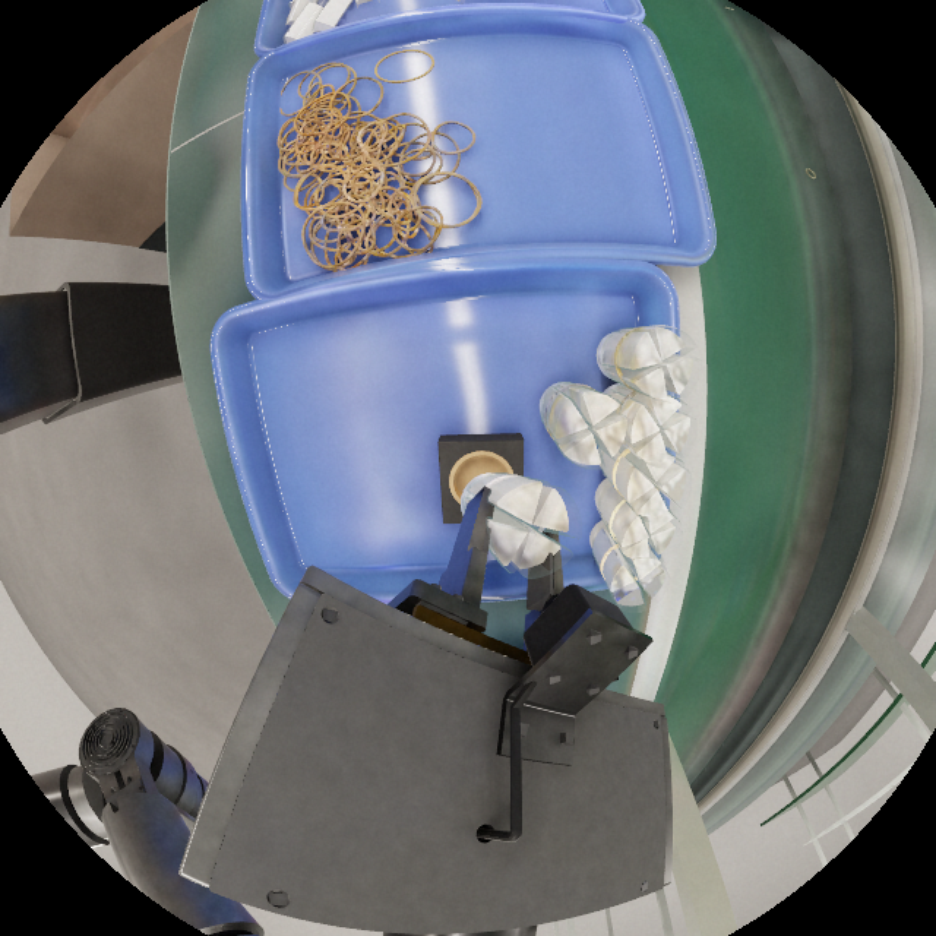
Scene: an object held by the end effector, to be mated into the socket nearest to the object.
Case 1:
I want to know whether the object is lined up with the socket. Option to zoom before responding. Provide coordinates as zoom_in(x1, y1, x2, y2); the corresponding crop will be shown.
zoom_in(370, 370, 620, 620)
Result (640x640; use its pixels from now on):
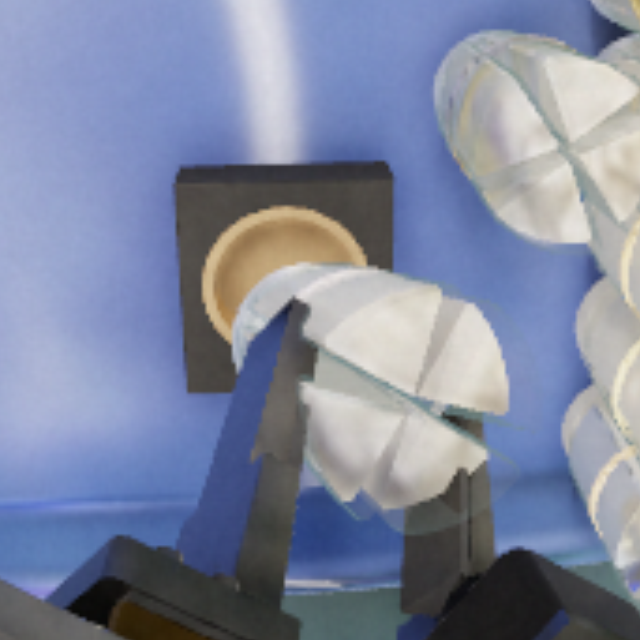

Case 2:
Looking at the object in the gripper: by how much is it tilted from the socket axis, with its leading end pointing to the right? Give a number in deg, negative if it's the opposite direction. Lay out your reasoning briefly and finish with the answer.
Leading end at (304, 337)
50 mm back along its center line: (377, 381)
If it were straight, that would be at (313, 446)
The difference has a component of 67.2 px to the right
At about 5.16 px/mm, that's 67.2 / 5.16 = 13.0 mm
Its rear end leans asin(13.0 / 50) = 15° that way, so its leading end points to the left
So: -15

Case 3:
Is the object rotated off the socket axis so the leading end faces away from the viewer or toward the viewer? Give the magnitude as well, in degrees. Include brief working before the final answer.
Leading end at (304, 337)
50 mm back along its center line: (377, 381)
If it were straight, that would be at (313, 446)
The difference has a component of 51.3 px toward the viewer
At about 4.46 px/mm, that's 51.3 / 4.46 = 11.5 mm
Its rear end leans asin(11.5 / 50) = 13° that way, so its leading end points away from the viewer
So: 13° away
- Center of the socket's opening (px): (286, 287)
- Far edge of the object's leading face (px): (313, 409)
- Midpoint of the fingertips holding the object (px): (368, 382)
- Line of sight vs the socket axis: 22°
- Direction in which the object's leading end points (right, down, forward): [-0.23, -0.08, 0.97]
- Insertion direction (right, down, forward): [0.01, -0.34, 0.94]

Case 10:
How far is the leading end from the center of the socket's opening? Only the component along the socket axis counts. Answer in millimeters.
Hard to tell at this size: roughly 12 to 38 mm. A closer look would settle it.
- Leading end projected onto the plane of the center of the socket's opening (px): (299, 286)
